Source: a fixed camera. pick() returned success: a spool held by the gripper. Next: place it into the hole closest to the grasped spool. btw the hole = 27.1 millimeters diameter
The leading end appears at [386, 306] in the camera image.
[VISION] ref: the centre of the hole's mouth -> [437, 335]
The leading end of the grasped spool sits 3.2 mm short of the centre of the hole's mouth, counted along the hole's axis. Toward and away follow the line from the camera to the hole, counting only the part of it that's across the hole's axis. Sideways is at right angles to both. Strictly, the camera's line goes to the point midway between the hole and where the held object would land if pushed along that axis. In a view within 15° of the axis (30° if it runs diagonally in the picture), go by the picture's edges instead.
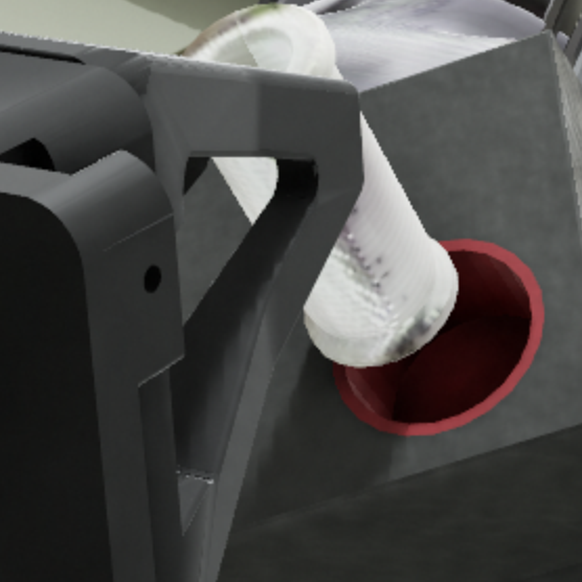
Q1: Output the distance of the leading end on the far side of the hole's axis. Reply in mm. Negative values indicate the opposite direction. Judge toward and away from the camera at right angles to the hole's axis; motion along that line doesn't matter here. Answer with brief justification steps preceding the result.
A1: Leading end at [386, 306], hole at [437, 335]
Gap along the axis ≈ 3.2 mm
Pushed straight in, it lands at [394, 319]
Its miss has a component of 38.0 px away from the camera
Scale that way ≈ 5.7 px/mm
Offset = 38.0 / 5.7 = 6.7 mm
Answer: 6.7
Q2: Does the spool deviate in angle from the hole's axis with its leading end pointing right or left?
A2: Left
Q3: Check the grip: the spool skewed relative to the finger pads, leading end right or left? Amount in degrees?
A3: Right, 3°
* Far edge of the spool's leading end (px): [353, 262]
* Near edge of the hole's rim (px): [484, 400]
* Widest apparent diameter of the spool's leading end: 160 px
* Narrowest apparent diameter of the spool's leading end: 112 px
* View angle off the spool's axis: 45°
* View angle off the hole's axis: 39°
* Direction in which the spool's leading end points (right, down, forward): [0.32, 0.65, 0.69]
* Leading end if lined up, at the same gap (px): [428, 323]
